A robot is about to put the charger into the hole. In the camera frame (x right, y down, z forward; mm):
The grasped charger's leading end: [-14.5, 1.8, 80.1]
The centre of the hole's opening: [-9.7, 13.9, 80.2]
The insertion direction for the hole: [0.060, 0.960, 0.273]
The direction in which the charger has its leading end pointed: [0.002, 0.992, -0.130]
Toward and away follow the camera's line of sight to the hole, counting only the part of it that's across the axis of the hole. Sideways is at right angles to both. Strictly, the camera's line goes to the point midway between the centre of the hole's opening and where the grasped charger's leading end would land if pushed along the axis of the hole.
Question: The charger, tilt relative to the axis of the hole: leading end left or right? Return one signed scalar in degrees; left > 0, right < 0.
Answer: 7.1

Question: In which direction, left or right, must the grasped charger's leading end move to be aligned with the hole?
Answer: right

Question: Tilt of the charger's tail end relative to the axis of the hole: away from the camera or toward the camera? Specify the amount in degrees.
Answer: away, 22.5 deg

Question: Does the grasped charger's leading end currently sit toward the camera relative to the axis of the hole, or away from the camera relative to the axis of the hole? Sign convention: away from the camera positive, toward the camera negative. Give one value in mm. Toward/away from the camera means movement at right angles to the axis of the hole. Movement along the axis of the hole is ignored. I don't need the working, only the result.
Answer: 3.9
